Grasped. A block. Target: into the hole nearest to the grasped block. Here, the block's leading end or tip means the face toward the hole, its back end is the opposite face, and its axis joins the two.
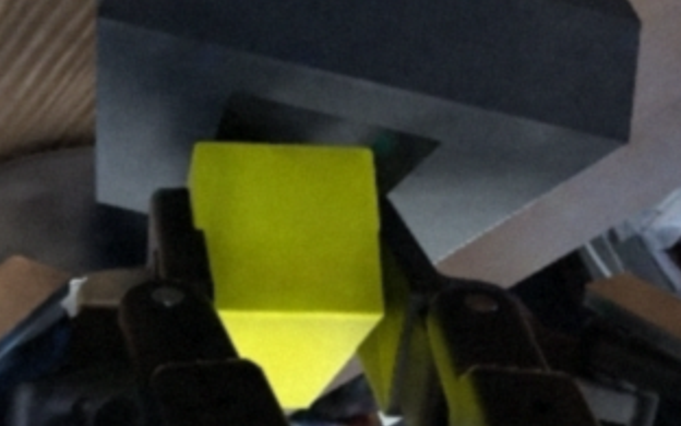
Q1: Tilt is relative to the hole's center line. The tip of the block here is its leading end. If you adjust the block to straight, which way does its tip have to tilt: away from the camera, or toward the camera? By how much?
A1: Toward the camera, 9 degrees
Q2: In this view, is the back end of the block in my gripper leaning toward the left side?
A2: No
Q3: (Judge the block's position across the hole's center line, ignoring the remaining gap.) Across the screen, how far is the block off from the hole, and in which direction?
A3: 5.9 mm to the left
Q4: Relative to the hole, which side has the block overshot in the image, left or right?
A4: Left
